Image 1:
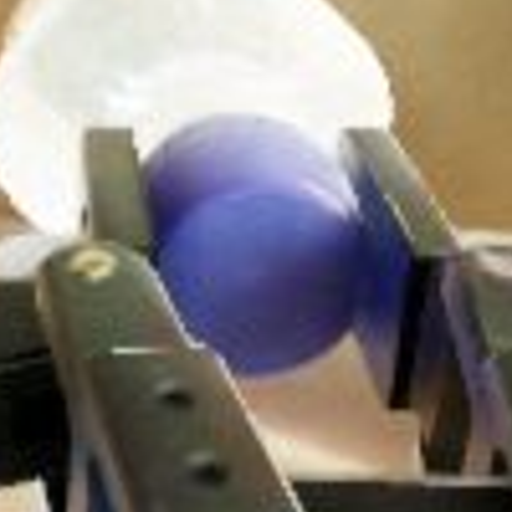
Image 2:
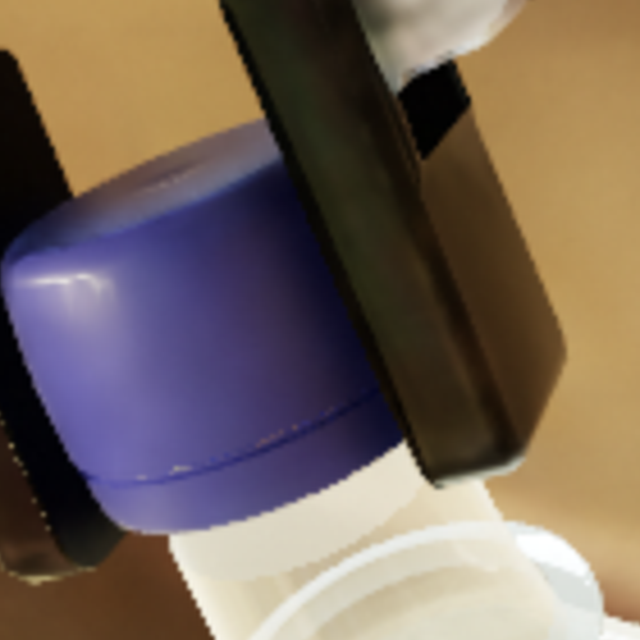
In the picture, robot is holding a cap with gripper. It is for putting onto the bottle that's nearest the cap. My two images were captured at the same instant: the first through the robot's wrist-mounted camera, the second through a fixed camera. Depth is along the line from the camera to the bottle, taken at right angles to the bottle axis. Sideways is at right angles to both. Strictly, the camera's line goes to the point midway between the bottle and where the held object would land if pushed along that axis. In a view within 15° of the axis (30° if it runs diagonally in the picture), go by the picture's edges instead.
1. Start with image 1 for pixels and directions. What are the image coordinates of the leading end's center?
(231, 208)

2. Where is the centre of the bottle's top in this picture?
(222, 192)

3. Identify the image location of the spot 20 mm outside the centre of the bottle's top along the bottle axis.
(244, 233)

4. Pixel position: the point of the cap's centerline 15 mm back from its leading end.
(248, 259)

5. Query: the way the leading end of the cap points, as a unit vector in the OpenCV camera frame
[-0.01, -0.38, 0.92]

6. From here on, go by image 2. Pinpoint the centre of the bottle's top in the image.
(306, 477)

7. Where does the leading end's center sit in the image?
(284, 438)

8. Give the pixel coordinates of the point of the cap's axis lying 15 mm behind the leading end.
(207, 261)

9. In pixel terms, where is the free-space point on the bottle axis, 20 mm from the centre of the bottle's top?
(192, 258)

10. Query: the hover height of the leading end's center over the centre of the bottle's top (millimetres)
2.9

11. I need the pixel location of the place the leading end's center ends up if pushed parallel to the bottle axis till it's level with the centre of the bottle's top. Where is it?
(300, 468)

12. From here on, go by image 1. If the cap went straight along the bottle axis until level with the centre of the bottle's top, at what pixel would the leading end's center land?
(228, 202)

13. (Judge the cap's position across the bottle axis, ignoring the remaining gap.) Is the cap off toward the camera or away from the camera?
away from the camera

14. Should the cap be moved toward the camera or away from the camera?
toward the camera

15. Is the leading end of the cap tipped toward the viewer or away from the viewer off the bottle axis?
toward

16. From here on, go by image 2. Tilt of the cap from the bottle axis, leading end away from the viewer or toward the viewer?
toward

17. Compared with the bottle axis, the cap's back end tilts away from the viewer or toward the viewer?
away

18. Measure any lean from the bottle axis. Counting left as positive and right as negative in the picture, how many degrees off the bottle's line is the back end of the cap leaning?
-4°
